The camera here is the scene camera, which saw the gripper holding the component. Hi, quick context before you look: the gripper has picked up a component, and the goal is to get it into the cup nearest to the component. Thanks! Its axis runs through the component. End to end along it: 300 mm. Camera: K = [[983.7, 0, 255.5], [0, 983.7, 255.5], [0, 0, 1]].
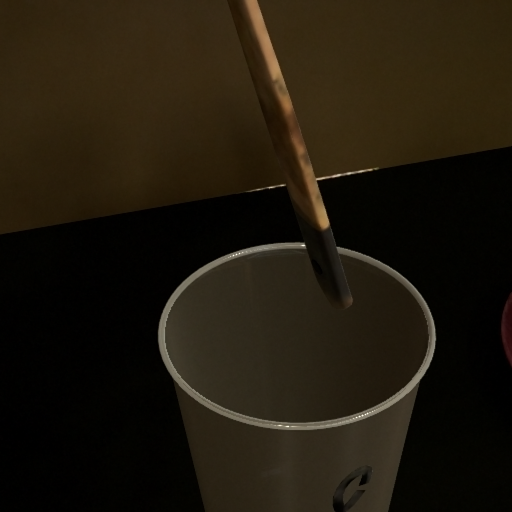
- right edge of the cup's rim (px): (429, 327)
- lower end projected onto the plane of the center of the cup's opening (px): (339, 304)
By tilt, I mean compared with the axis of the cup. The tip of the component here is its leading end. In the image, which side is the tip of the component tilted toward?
Right
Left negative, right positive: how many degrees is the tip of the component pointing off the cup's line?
12.7°
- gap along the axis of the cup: 0.8 mm
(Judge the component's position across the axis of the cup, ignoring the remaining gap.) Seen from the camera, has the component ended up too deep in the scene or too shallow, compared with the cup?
Too deep
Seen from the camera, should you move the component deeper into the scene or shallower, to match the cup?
Shallower
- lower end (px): (339, 302)
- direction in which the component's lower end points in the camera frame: [0.25, 0.67, 0.70]
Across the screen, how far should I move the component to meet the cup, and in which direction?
15.2 mm to the left
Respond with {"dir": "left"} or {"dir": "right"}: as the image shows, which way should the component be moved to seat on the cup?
{"dir": "left"}
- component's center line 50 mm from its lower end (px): (310, 204)
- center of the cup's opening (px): (296, 324)
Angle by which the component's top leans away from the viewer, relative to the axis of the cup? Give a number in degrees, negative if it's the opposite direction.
-9.4
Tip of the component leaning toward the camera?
No
